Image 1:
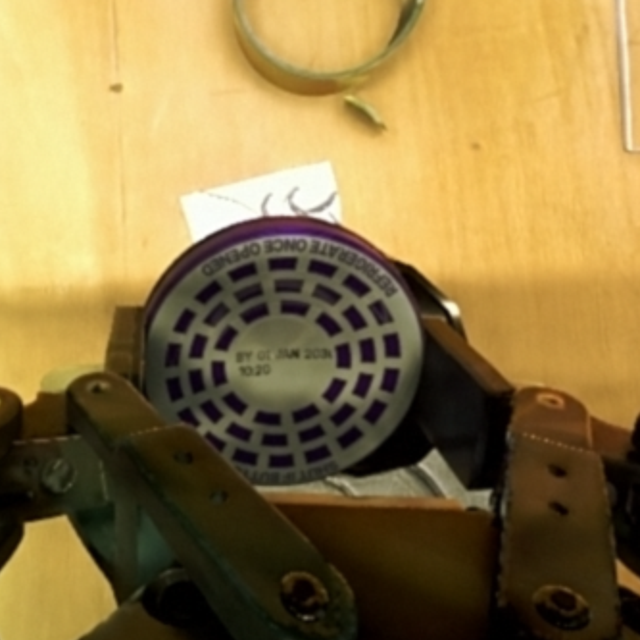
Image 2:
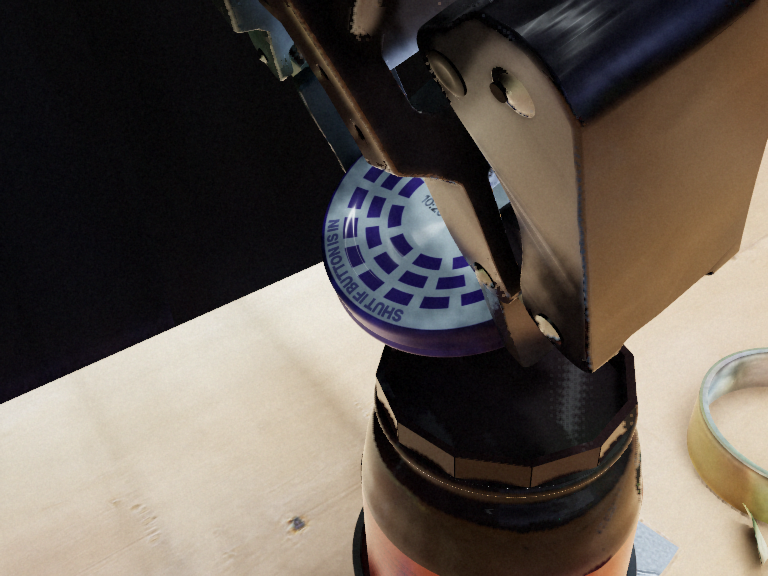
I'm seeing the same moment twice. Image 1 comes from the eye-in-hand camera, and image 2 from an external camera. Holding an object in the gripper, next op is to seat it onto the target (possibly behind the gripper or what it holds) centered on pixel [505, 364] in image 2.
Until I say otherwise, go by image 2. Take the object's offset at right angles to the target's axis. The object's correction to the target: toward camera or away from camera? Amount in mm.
Toward camera, 19.5 mm.
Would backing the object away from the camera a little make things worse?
Yes
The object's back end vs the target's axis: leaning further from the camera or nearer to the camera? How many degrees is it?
Nearer, 22 deg
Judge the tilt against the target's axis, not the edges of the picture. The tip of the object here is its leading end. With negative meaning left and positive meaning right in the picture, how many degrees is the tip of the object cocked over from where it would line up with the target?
14°
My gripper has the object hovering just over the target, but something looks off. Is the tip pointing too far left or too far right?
Too far right.
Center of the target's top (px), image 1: [356, 362]
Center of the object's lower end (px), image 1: [275, 349]
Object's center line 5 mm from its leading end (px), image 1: [279, 359]
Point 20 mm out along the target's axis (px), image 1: [369, 367]
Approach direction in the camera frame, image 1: [0.14, 0.08, 0.99]
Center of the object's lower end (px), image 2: [462, 230]
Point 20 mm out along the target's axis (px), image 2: [509, 296]
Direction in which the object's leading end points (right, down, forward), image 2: [0.32, 0.51, 0.80]
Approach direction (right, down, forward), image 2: [0.05, 0.80, 0.60]
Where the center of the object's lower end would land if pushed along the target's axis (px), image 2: [461, 310]
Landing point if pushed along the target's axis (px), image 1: [272, 345]
